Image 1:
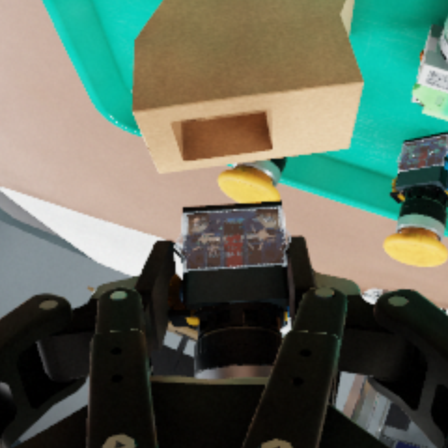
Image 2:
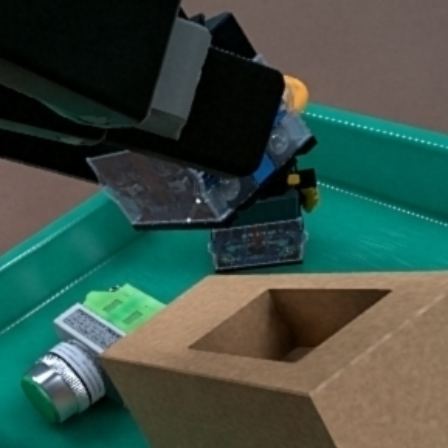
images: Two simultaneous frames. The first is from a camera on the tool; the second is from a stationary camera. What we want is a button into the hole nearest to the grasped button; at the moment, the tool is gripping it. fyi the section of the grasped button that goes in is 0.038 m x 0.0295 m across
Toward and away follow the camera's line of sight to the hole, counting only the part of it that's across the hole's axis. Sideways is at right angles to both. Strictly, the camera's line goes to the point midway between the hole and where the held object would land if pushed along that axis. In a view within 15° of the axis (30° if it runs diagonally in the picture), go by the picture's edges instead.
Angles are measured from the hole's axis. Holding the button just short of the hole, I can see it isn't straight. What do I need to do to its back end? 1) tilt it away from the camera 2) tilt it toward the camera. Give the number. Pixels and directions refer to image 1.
1
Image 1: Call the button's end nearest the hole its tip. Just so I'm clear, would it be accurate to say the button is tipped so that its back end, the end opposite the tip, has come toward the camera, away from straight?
Yes
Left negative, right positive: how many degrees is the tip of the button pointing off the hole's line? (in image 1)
4°
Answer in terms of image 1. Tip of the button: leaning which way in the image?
Right
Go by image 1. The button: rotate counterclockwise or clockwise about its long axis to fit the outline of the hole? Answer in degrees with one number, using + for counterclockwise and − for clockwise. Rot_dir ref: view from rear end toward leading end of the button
1
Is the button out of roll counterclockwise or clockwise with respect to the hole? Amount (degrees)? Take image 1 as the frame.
clockwise, 1°
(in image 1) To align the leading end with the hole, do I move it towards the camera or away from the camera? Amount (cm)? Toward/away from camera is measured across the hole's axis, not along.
towards, 0.15 cm
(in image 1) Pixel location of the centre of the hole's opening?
(224, 136)
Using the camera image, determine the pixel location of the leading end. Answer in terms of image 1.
(234, 224)
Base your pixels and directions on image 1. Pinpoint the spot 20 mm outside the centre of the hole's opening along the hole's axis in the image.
(229, 180)
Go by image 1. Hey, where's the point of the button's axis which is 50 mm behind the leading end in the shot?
(240, 356)
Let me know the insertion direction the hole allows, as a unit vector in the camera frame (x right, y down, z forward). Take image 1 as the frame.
[-0.13, -0.85, 0.52]
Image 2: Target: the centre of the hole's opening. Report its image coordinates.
(280, 321)
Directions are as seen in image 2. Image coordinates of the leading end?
(218, 191)
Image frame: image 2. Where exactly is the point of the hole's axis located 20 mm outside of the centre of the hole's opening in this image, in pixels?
(246, 256)
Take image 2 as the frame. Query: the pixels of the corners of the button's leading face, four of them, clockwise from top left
(136, 231), (211, 160), (318, 143), (227, 229)
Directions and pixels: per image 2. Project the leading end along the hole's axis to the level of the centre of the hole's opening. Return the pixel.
(284, 318)
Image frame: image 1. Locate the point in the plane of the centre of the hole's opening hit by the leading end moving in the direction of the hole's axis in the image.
(224, 138)
